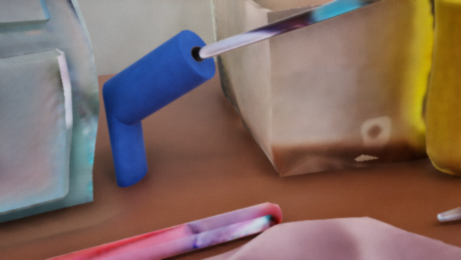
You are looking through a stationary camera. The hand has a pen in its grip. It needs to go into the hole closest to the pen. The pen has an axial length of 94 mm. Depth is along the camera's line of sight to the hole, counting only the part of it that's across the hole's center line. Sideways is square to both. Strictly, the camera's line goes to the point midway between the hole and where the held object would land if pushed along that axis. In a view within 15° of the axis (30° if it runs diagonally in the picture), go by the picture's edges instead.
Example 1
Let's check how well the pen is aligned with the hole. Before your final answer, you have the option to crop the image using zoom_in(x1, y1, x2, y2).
zoom_in(170, 0, 290, 120)
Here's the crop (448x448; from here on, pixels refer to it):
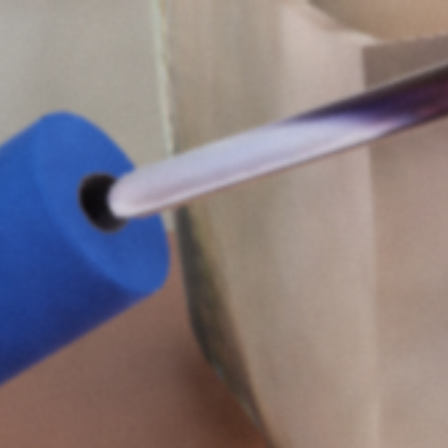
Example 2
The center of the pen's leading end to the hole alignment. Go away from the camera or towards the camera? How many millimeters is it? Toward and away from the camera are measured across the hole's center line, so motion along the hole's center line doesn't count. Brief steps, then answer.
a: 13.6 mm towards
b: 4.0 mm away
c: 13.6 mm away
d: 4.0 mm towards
Leading end at [119, 200], hole at [105, 201]
Gap along the axis ≈ 3.4 mm
Pushed straight in, it lands at [92, 217]
Its miss has a component of 18.5 px towards the camera
Scale that way ≈ 4.63 px/mm
Offset = 18.5 / 4.63 = 4.0 mm
Answer: b
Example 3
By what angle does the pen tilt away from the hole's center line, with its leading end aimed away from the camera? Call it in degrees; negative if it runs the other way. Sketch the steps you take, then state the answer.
If it were straight, the pen would be seen about 64° from end-on
It's seen about 69° from end-on
Its rear end leans 69 - 64 = 5° away from the camera, so its leading end points towards the camera
Answer: -5
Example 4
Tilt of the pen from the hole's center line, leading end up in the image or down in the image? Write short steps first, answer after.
Leading end at [119, 200]
30 mm back along its center line: [407, 99]
If it were straight, that would be at [370, 41]
The difference has a component of 68.5 px down in the image
At about 11.07 px/mm, that's 68.5 / 11.07 = 6.2 mm
Its rear end leans asin(6.2 / 30) = 12° that way, so its leading end points up in the image
Answer: Up
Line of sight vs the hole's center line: 63°
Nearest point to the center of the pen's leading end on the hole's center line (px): [131, 185]
